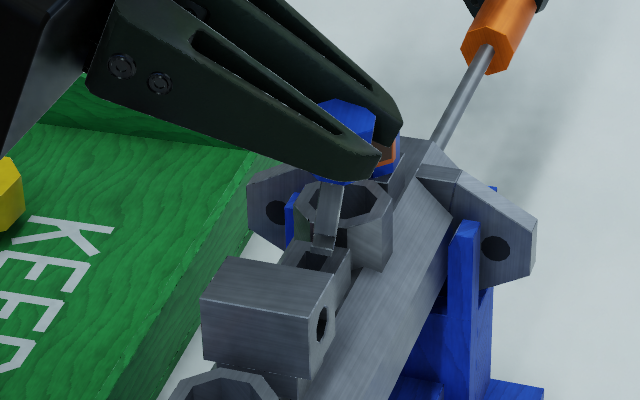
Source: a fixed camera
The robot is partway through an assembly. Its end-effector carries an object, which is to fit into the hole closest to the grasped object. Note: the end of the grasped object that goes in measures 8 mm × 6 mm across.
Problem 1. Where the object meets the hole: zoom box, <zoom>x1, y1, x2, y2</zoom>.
<zoom>240, 160, 380, 300</zoom>
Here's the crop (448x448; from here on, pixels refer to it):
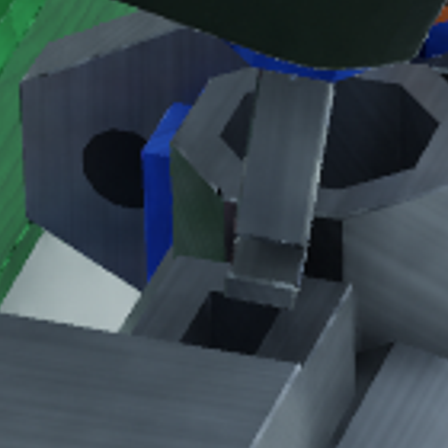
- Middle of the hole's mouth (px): (231, 324)
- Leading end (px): (264, 277)
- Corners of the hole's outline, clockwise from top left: (210, 290), (285, 303), (252, 359), (176, 346)
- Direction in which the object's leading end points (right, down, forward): [-0.13, 0.80, 0.59]
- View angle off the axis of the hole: 55.6°
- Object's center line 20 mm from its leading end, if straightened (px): (259, 74)
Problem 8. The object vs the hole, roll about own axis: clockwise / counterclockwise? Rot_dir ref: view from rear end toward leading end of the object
Counterclockwise
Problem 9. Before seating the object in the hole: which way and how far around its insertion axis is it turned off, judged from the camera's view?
counterclockwise 10.3°
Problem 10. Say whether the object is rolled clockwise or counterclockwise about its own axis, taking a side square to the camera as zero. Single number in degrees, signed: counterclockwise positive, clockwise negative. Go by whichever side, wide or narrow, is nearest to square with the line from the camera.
-2.7
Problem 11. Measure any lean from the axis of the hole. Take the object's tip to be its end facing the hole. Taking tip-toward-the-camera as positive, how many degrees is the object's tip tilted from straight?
-4.0 degrees
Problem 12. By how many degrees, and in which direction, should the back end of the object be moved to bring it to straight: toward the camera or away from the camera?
4.0°, away from the camera
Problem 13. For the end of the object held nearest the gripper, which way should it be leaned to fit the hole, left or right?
left
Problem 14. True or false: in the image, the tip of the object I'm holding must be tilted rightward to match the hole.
True
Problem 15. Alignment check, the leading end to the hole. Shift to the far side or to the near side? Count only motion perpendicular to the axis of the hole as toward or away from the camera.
Far side
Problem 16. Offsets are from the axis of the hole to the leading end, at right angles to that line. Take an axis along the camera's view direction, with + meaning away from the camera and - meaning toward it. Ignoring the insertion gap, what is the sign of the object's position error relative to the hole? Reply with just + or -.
-
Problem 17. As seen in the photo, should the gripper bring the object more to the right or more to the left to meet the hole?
It should bring it more to the left.
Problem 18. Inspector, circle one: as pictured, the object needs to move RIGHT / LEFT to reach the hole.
Left
